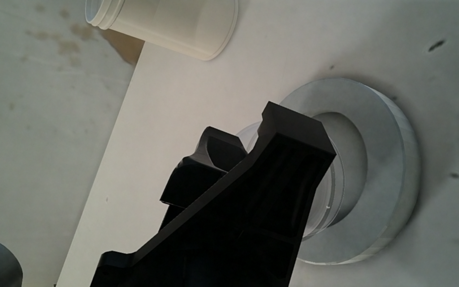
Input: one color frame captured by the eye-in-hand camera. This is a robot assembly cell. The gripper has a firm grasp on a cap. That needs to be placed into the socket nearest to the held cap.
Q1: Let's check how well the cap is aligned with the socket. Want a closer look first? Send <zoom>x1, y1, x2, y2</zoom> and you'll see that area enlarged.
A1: <zoom>229, 57, 459, 287</zoom>
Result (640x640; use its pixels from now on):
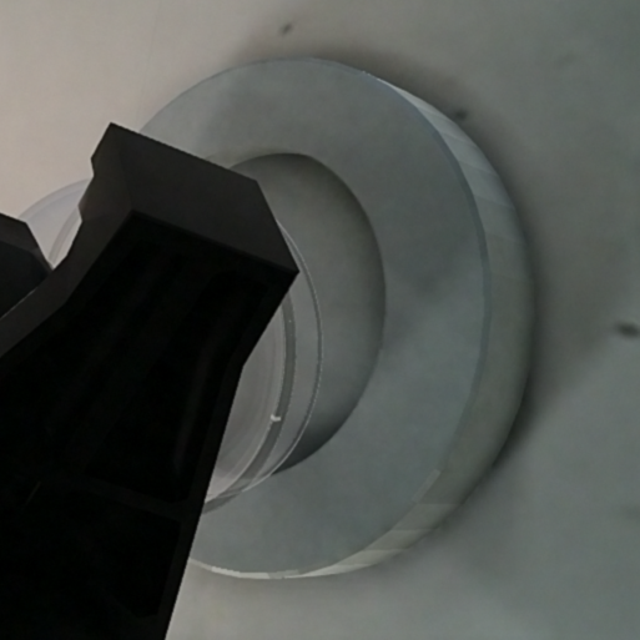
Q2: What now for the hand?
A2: Tilt the cap's tail end 6° toward the top of the picture, pivoting on its leading end. Shift the cap 9.7 mm toward the top of the picture and 7.1 mm nearer to the camera. Then push it straight in.
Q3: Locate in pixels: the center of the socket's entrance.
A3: [231, 307]
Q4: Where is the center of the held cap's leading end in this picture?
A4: [189, 338]
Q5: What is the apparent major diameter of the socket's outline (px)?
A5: 337
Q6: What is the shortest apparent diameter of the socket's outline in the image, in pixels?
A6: 267
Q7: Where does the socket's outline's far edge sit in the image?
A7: [117, 290]
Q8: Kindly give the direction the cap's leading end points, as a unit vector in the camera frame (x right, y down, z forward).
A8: [0.80, 0.05, 0.60]
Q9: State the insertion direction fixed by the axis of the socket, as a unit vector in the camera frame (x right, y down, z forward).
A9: [0.79, 0.16, 0.59]
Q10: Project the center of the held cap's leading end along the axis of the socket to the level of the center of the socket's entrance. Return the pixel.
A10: [204, 340]
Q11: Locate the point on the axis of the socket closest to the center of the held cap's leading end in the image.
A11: [216, 304]
